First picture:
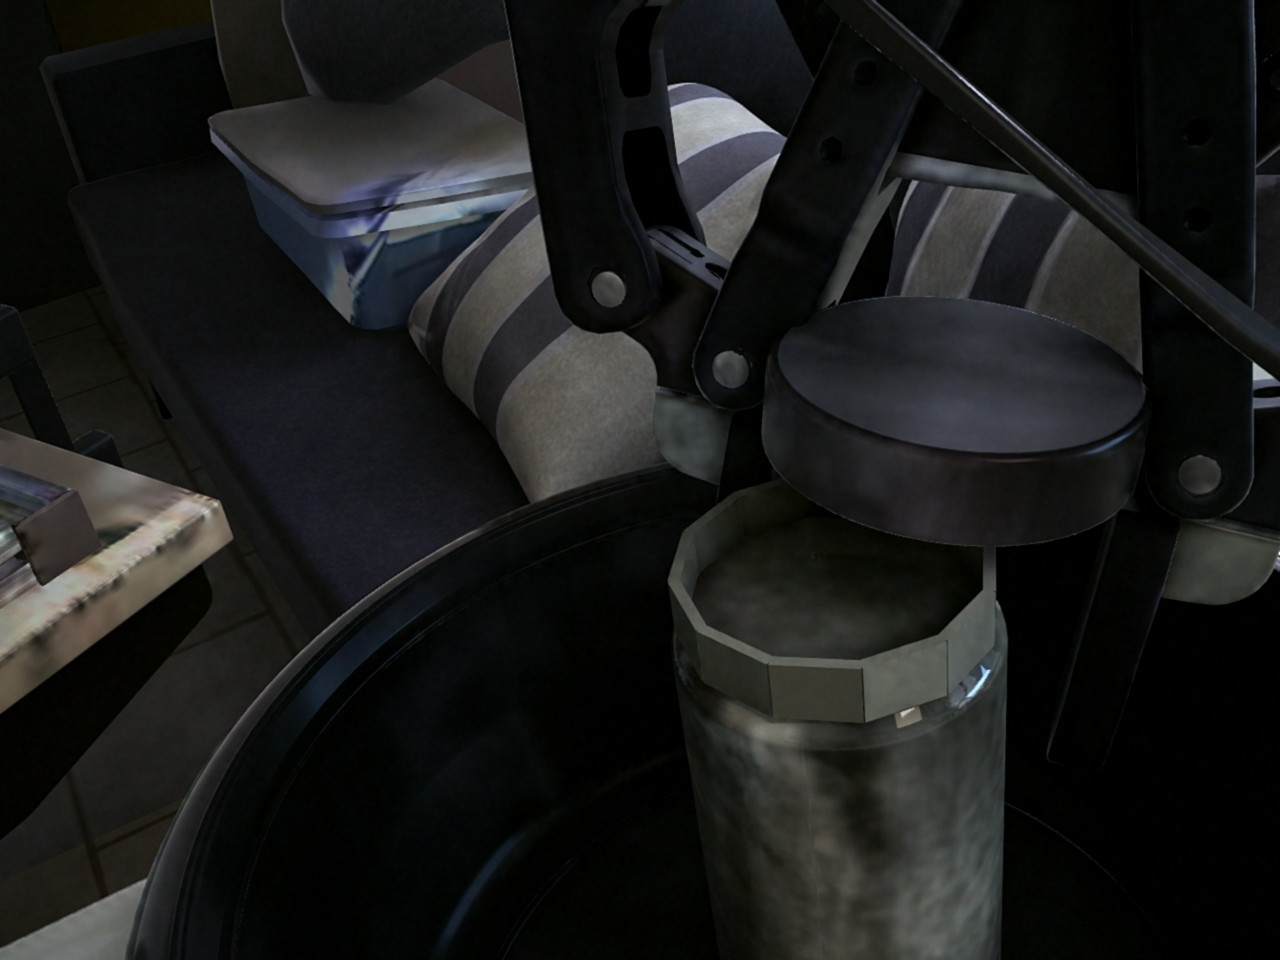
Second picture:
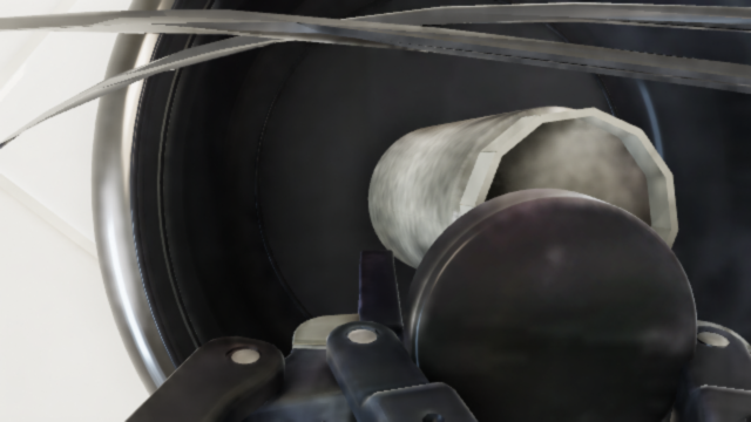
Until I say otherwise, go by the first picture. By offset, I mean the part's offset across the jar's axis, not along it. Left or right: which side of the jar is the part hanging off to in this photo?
right
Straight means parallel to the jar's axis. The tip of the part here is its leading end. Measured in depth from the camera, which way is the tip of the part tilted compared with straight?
Toward the camera
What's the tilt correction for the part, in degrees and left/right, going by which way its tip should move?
8° right
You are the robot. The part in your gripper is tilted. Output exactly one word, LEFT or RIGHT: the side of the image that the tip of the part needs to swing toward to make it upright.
RIGHT
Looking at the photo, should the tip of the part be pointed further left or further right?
It should be pointed further right.
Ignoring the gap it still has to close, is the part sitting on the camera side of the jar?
No
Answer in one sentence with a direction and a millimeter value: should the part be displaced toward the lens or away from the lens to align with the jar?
It should be displaced 13.8 mm toward the lens.
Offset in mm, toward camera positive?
-13.8 mm
